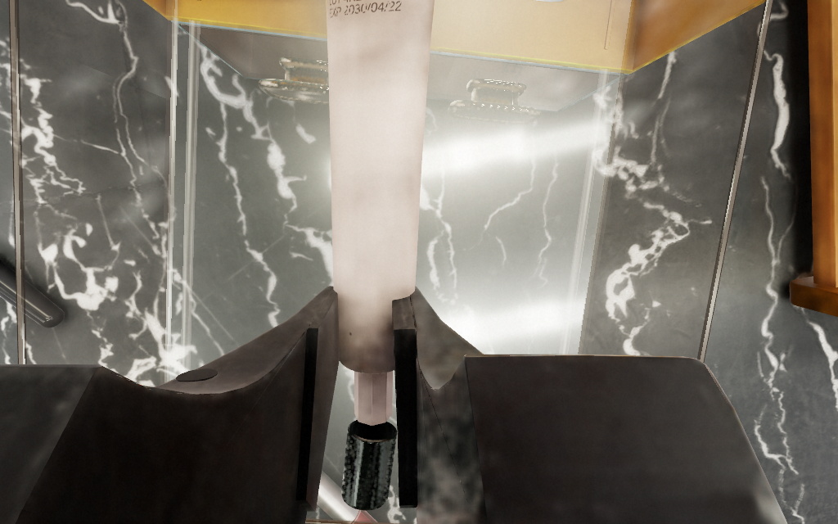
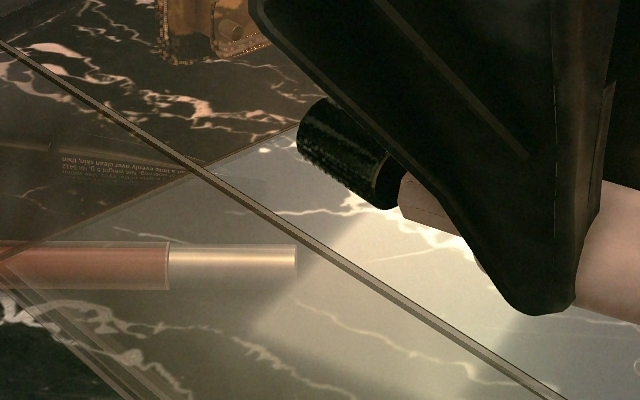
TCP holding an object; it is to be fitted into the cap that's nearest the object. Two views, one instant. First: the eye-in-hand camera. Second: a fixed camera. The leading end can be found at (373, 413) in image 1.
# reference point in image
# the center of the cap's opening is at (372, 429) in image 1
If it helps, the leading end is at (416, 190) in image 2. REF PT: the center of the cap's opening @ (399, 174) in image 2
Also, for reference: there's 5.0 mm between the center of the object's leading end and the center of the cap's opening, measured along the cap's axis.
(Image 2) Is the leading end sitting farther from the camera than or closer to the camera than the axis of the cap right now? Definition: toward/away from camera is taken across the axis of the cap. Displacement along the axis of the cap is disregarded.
Farther
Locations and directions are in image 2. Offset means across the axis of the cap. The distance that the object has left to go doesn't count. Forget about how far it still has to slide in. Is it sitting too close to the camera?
No
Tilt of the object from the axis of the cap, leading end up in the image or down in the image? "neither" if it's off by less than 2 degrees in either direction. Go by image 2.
Down
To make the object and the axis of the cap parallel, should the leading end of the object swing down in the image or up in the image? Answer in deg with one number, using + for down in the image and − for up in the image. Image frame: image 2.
-12
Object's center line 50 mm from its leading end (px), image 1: (374, 279)
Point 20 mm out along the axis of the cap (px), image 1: (379, 374)
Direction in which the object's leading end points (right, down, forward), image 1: [-0.04, 0.95, 0.30]
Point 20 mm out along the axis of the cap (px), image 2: (468, 216)
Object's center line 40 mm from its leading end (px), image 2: (579, 240)
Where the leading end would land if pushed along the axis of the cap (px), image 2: (399, 180)
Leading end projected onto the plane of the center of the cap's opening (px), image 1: (371, 427)
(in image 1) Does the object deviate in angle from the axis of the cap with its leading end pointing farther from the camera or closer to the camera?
Farther
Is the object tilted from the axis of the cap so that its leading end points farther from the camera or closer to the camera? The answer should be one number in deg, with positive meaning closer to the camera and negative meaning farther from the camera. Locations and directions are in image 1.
-11
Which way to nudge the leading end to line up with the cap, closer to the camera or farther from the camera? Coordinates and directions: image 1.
Closer
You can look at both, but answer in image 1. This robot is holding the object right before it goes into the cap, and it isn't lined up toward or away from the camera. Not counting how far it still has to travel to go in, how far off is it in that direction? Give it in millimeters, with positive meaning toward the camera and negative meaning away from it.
-1.6 mm
